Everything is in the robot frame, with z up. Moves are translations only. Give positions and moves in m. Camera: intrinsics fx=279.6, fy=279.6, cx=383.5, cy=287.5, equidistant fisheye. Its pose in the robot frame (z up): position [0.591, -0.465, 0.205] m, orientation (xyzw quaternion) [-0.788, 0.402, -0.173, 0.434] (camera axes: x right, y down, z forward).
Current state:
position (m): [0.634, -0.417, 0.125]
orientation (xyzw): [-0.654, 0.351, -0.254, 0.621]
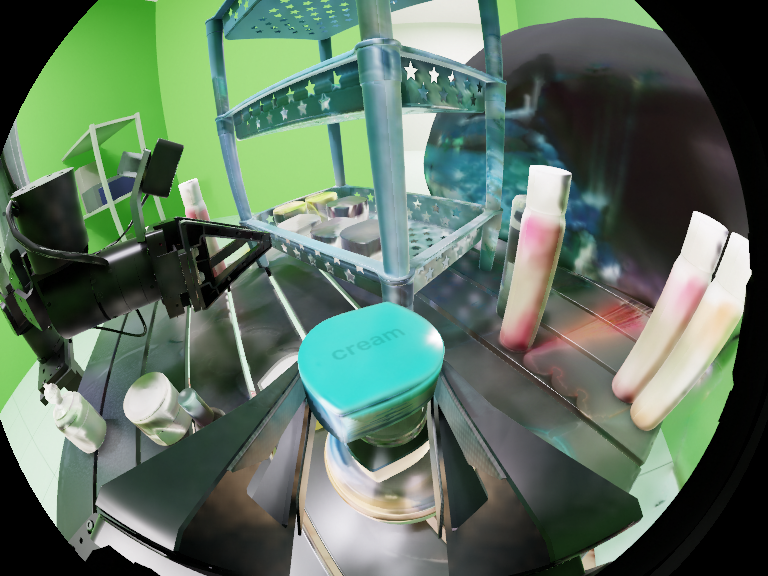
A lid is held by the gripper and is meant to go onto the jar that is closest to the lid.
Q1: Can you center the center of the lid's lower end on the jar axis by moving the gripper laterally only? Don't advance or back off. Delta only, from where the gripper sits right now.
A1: [0.005, -0.001, 0.000]
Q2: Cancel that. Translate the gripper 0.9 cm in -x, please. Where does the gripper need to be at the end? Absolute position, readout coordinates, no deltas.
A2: [0.625, -0.417, 0.125]
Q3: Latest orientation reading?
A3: [-0.654, 0.351, -0.254, 0.621]
